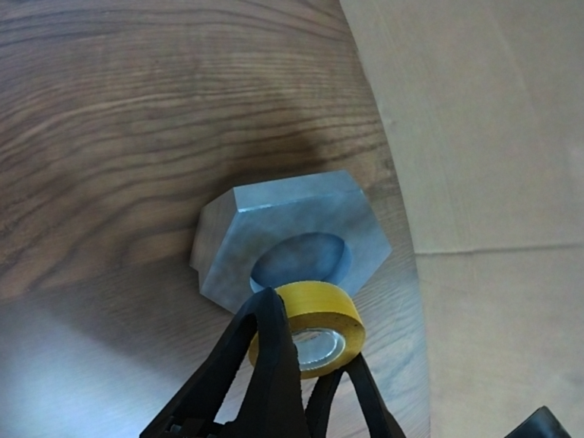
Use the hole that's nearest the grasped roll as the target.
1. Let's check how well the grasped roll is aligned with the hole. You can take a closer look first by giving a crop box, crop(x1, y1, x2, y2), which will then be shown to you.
crop(150, 170, 390, 410)
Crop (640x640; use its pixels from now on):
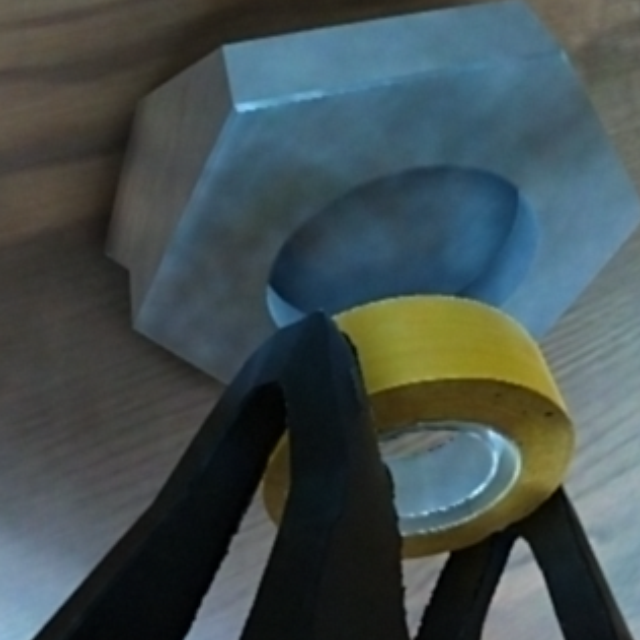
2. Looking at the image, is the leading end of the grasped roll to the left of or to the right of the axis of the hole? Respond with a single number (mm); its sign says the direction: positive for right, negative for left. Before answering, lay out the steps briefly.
Leading end at [402, 402], hole at [407, 274]
Gap along the axis ≈ 29.9 mm
Pushed straight in, it lands at [363, 285]
Its miss has a component of 45.3 px left
Scale that way ≈ 4.73 px/mm
Offset = 45.3 / 4.73 = 9.6 mm
Answer: -9.6
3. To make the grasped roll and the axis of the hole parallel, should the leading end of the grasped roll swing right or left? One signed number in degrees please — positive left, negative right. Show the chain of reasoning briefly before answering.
Leading end at [402, 402]
10 mm back along its center line: [412, 444]
If it were straight, that would be at [417, 447]
The difference has a component of 3.2 px left
At about 5.59 px/mm, that's 3.2 / 5.59 = 0.6 mm
Its rear end leans asin(0.6 / 10) = 3° that way, so its leading end points right
Answer: 3
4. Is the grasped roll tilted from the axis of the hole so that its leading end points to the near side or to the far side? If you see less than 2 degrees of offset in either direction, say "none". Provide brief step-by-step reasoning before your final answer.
Leading end at [402, 402]
10 mm back along its center line: [412, 444]
If it were straight, that would be at [417, 447]
The difference has a component of 4.1 px to the near side
At about 2.46 px/mm, that's 4.1 / 2.46 = 1.7 mm
Its rear end leans asin(1.7 / 10) = 10° that way, so its leading end points to the far side
Answer: Far side
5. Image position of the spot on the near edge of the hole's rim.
[376, 177]
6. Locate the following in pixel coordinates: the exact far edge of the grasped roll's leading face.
[431, 477]
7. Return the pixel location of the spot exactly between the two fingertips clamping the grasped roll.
[427, 412]
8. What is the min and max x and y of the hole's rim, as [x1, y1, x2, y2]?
[267, 165, 537, 359]
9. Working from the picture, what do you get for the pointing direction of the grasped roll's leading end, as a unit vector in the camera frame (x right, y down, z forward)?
[-0.16, -0.49, 0.86]
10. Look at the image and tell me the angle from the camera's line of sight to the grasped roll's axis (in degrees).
51 degrees
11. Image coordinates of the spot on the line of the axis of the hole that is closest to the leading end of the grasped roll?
[451, 389]
